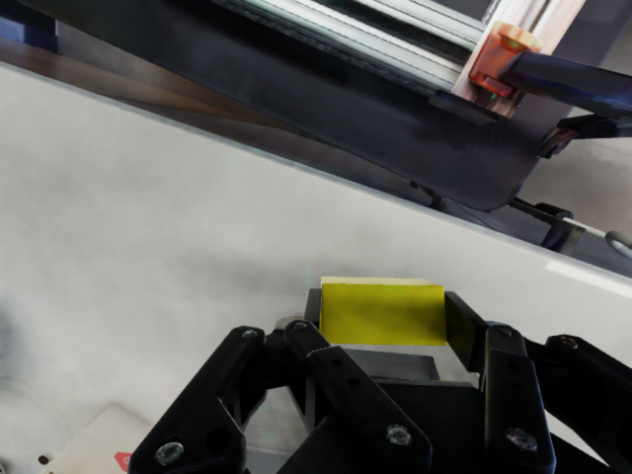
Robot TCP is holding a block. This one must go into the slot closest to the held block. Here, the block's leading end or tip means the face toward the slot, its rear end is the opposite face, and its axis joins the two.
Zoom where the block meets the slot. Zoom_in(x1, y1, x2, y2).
zoom_in(280, 224, 530, 474)
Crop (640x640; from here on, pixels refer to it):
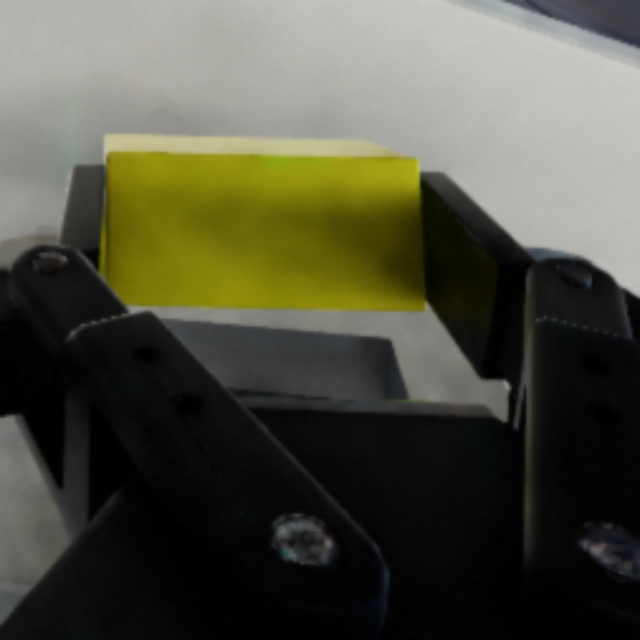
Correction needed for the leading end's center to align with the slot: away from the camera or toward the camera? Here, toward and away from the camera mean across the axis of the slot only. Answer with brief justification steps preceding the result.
Leading end at [250, 287], slot at [250, 371]
Gap along the axis ≈ 19.0 mm
Pushed straight in, it lands at [248, 364]
Its miss has a component of 6.8 px away from the camera
Scale that way ≈ 3.21 px/mm
Offset = 6.8 / 3.21 = 2.1 mm
=> toward
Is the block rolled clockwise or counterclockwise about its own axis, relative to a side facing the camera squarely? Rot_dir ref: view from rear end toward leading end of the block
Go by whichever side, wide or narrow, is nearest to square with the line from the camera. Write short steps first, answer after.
Across its leading end, its midline runs from [103, 282] to [398, 291]
Square to the camera, that would run from [105, 275] to [406, 300]
So it's rolled about 11° counterclockwise
=> counterclockwise
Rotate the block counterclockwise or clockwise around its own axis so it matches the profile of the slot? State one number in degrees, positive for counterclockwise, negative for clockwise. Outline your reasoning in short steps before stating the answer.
Across its leading end, its midline runs from [103, 282] to [398, 291]
Matched to the slot, that would run from [105, 276] to [406, 298]
So it's rolled about 9° counterclockwise
=> -9
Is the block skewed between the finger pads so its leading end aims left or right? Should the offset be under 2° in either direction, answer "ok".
ok
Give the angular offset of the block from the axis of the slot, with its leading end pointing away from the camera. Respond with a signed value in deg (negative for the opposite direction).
-17
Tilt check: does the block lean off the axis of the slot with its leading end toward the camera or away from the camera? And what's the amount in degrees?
toward, 17°
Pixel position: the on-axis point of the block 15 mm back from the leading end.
[251, 214]
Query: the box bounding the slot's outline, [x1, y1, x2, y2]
[92, 314, 423, 444]
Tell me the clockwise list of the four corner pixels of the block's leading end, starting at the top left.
[103, 263], [374, 271], [427, 315], [102, 306]
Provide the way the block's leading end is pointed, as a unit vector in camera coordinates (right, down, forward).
[-0.02, 1.00, -0.02]
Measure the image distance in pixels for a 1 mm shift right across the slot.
4.9
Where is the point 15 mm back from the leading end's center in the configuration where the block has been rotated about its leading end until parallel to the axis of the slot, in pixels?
[252, 222]
